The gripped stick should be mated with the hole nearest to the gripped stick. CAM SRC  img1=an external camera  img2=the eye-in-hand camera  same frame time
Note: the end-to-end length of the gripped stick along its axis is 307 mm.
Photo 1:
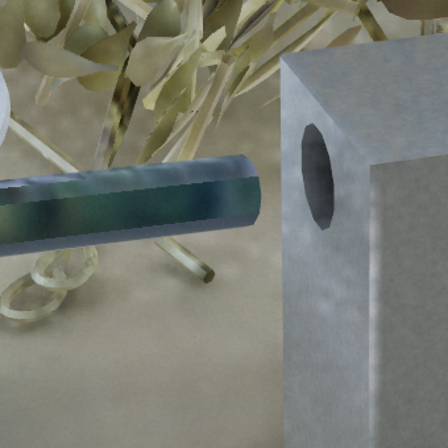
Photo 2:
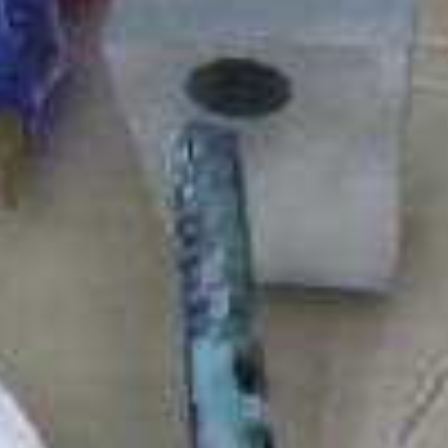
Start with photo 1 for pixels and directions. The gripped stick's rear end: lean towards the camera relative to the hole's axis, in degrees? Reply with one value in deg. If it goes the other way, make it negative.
13
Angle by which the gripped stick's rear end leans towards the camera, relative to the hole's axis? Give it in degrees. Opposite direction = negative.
13
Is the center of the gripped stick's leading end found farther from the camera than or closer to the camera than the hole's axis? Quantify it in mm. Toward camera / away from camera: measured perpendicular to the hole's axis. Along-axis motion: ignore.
farther, 4.9 mm
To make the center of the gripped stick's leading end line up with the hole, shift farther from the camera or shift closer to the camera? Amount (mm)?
closer, 4.9 mm
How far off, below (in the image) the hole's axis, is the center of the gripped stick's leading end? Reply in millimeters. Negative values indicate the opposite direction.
0.5
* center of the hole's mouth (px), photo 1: (317, 176)
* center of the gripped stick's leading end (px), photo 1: (243, 190)
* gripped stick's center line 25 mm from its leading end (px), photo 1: (83, 209)
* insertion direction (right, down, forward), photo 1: [0.95, -0.14, 0.27]
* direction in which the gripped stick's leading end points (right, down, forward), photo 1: [0.87, -0.12, 0.48]
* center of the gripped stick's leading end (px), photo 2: (203, 143)
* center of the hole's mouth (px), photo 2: (239, 89)
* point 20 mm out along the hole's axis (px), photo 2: (222, 186)
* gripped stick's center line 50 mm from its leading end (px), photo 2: (228, 405)
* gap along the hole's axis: 9.5 mm
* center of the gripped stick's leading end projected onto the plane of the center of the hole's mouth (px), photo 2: (211, 99)
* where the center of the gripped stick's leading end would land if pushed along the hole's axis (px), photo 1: (308, 181)
